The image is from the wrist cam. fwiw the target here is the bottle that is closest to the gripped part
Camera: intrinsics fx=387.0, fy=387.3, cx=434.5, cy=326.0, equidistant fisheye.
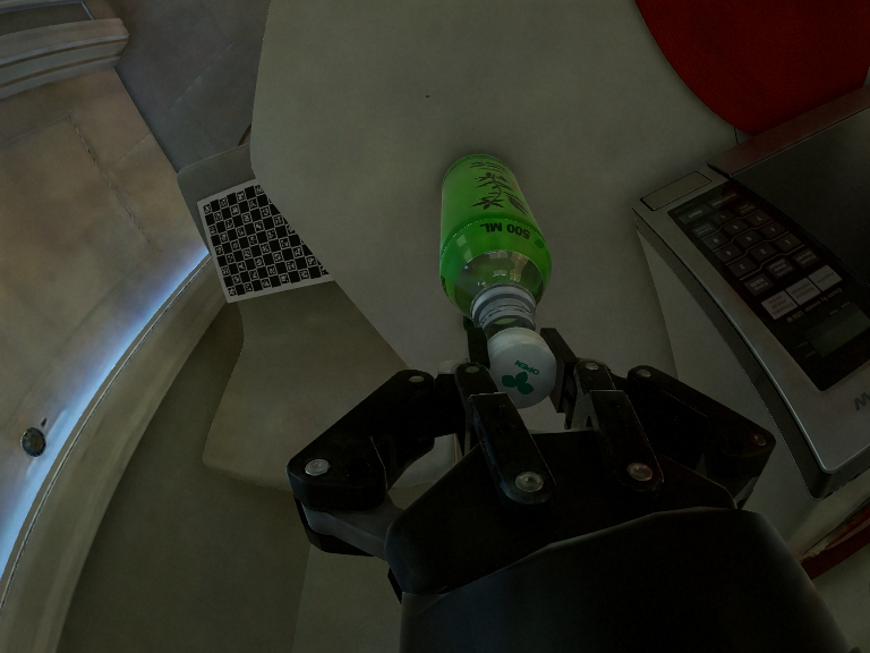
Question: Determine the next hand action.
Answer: Tilt the gripped part's rear end 5 degrees left and 20 degrees away from the camera, pivoting on its leading end. Shift the gripped part 0.0010 m left. Then push it straight on.
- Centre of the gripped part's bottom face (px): (514, 359)
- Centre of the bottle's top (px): (508, 336)
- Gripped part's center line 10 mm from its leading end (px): (518, 369)
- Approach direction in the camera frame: [0.03, -0.63, 0.77]
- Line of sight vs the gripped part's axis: 25 degrees
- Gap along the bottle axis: 0.0150 m
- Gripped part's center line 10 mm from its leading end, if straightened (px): (517, 376)
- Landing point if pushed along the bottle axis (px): (510, 336)
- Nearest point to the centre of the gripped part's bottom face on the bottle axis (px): (512, 359)
